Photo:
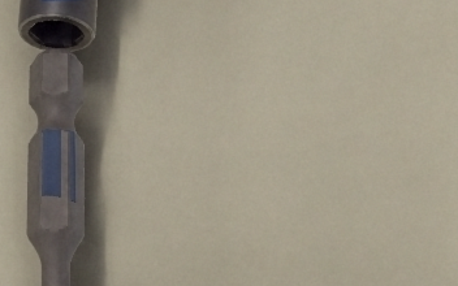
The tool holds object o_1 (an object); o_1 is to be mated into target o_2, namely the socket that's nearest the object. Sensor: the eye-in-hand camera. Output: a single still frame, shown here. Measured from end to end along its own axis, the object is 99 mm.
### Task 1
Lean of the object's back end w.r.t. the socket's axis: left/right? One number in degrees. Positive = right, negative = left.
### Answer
4

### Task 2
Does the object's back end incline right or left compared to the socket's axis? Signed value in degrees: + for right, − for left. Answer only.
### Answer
4

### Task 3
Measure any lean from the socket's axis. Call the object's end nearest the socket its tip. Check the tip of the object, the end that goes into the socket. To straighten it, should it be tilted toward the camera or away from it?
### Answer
Toward the camera

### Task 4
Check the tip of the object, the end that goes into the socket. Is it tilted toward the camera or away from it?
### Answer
Away from it

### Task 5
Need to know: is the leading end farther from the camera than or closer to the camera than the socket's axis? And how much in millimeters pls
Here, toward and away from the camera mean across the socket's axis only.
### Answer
Farther, 2 mm
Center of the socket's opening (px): (56, 34)
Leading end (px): (56, 59)
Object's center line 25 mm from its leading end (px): (55, 233)
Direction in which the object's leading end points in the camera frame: [-0.03, -0.91, 0.42]
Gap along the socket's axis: 3 mm
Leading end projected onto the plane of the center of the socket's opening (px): (57, 41)
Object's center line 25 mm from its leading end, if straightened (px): (42, 238)
